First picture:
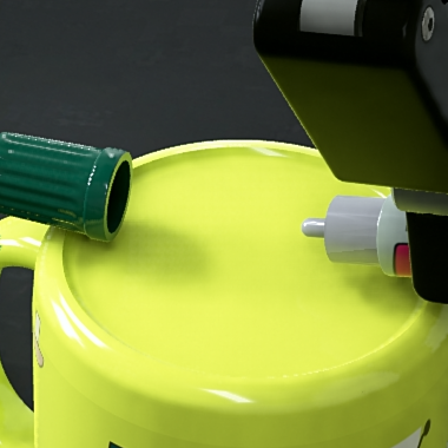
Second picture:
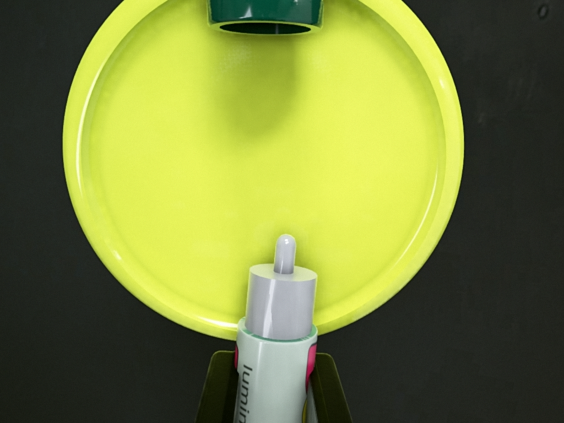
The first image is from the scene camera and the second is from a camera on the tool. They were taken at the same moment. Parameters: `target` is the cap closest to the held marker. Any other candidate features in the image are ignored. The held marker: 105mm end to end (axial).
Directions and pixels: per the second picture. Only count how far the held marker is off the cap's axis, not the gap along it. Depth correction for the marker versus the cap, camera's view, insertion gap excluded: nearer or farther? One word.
nearer
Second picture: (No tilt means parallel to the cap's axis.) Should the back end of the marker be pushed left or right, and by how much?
Right, 4°
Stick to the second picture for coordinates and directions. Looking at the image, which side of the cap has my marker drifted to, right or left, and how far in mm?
Right, 4.3 mm
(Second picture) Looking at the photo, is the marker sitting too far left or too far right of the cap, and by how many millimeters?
Too far right, 4.3 mm
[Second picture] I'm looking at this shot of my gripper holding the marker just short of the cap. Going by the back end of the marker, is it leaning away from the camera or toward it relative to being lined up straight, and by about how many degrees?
Toward the camera, 14°
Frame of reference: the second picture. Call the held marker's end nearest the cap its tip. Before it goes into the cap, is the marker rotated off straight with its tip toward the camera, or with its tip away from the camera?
It's rotated with its tip away from the camera.
